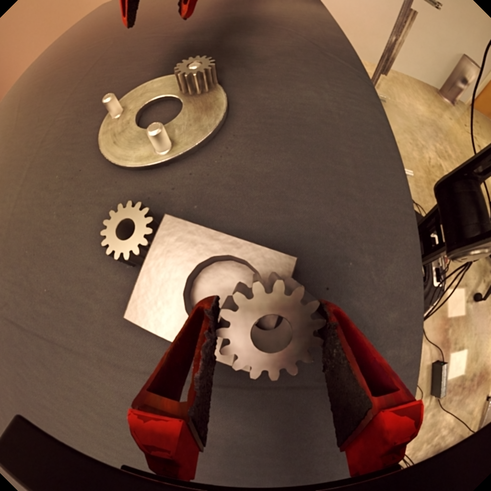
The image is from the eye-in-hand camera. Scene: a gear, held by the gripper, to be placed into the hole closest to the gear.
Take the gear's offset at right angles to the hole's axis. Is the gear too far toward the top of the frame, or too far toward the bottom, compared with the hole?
Too far toward the bottom
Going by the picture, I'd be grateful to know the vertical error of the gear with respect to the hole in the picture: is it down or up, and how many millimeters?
Down, 10 mm
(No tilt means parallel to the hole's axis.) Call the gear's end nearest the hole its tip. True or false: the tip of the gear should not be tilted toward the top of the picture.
True
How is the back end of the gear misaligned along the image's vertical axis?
Tilted down
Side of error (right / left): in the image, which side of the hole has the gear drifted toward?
Right
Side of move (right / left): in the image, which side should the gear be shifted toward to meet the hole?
Left
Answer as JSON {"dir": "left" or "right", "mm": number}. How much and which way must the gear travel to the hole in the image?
{"dir": "left", "mm": 22}
